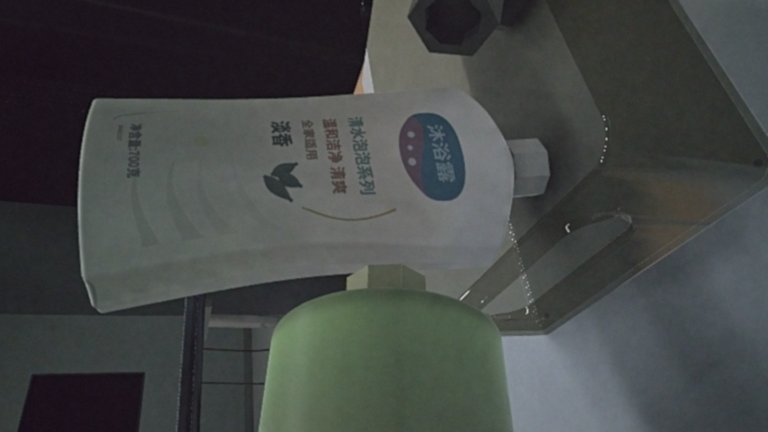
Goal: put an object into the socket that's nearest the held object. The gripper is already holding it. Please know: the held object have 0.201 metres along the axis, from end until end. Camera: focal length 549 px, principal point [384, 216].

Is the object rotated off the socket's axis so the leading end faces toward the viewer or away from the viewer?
away
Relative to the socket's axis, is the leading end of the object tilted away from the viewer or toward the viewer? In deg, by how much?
2 degrees away
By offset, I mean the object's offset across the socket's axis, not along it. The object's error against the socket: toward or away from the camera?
Away
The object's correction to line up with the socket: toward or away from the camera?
Toward
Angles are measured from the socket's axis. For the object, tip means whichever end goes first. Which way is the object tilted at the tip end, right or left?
Left
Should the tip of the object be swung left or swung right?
It should be swung right.
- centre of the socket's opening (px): [452, 21]
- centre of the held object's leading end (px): [386, 284]
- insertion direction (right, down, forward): [0.22, -0.78, 0.59]
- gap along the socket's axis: 161 mm
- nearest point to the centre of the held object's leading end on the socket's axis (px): [388, 274]
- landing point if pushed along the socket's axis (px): [450, 33]
